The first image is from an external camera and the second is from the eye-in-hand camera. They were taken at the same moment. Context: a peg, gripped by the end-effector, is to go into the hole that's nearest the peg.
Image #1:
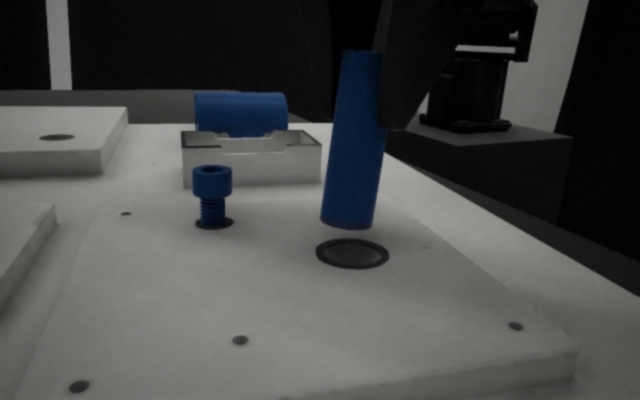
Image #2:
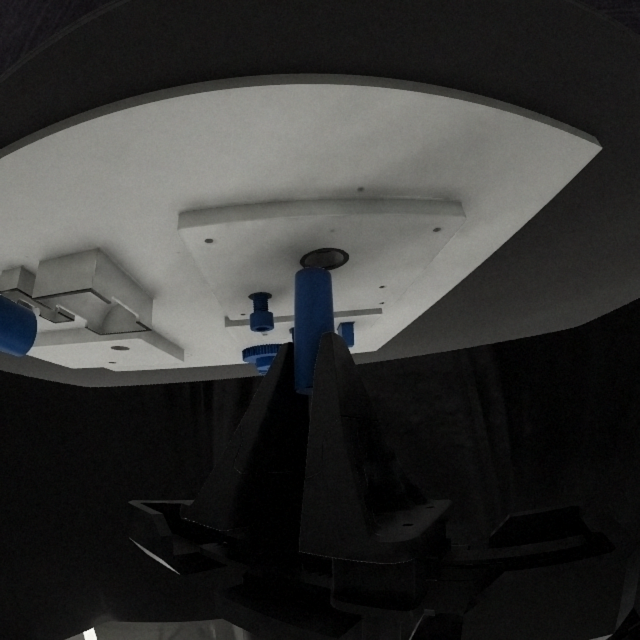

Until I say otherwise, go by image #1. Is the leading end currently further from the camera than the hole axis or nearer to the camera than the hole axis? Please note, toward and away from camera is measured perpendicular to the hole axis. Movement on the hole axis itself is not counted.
further
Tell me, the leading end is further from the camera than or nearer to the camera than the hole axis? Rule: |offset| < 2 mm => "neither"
further
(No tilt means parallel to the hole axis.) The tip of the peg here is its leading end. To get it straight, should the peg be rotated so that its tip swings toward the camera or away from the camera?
Away from the camera
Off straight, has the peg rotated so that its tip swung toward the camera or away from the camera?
Toward the camera
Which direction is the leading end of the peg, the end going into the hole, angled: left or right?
left
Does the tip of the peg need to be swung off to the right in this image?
Yes.
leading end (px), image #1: [345, 223]
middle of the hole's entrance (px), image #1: [352, 252]
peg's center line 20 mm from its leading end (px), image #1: [355, 158]
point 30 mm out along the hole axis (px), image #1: [358, 153]
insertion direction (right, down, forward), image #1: [-0.04, 0.95, 0.31]
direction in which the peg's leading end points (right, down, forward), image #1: [-0.13, 0.97, 0.19]
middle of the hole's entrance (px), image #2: [324, 260]
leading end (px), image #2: [313, 276]
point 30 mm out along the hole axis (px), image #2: [333, 325]
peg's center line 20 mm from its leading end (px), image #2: [313, 318]
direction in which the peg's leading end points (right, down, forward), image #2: [-0.02, -0.92, 0.40]
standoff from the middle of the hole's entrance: 7 mm
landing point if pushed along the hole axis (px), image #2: [311, 261]
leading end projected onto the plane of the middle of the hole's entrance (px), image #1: [344, 245]
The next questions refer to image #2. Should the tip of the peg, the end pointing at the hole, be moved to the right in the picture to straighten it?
No
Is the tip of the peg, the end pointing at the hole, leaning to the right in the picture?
Yes
